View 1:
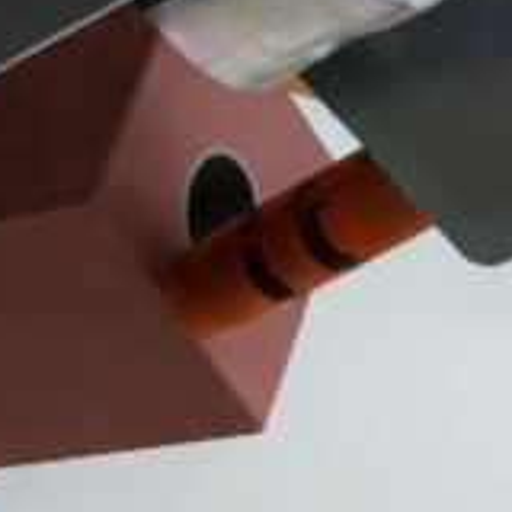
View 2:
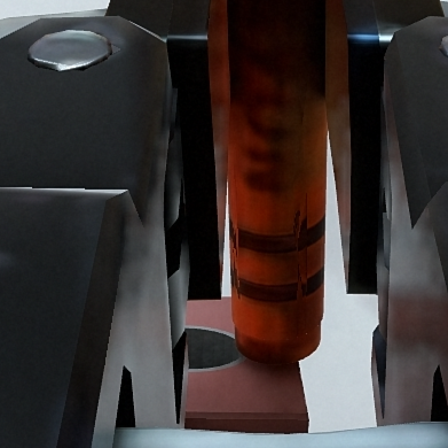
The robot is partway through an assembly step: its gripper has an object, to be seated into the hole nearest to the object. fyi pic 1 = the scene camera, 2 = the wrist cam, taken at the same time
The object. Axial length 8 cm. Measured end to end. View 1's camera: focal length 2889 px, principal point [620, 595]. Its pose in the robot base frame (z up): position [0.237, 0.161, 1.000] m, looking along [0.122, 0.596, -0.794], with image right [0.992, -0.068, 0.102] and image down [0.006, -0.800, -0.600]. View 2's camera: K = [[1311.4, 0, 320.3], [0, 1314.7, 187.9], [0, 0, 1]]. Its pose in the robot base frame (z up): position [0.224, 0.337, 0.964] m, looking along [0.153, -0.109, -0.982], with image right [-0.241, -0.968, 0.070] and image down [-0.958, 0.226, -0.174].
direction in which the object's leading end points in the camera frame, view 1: [-0.76, 0.32, 0.56]
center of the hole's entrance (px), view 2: [187, 347]
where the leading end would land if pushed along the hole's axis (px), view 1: [187, 298]
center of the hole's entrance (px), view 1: [222, 218]
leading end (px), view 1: [197, 296]

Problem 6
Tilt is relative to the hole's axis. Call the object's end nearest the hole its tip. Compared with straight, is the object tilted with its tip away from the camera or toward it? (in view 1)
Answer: It's tilted with its tip away from the camera.

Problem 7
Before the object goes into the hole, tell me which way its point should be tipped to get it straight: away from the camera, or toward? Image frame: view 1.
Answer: Toward
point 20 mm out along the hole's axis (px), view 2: [194, 176]
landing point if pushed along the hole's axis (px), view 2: [277, 352]

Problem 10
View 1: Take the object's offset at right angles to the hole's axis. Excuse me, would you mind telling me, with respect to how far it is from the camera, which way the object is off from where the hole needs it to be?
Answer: Too near the camera
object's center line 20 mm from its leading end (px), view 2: [276, 198]
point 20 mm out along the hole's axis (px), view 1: [422, 184]
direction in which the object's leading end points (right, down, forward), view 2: [-0.01, 0.81, 0.58]
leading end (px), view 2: [277, 343]
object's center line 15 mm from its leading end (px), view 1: [322, 227]

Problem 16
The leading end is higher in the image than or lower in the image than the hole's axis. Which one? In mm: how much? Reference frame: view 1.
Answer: 6.2 mm lower

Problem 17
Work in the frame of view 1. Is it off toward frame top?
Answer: No
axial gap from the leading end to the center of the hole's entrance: 1.0 mm
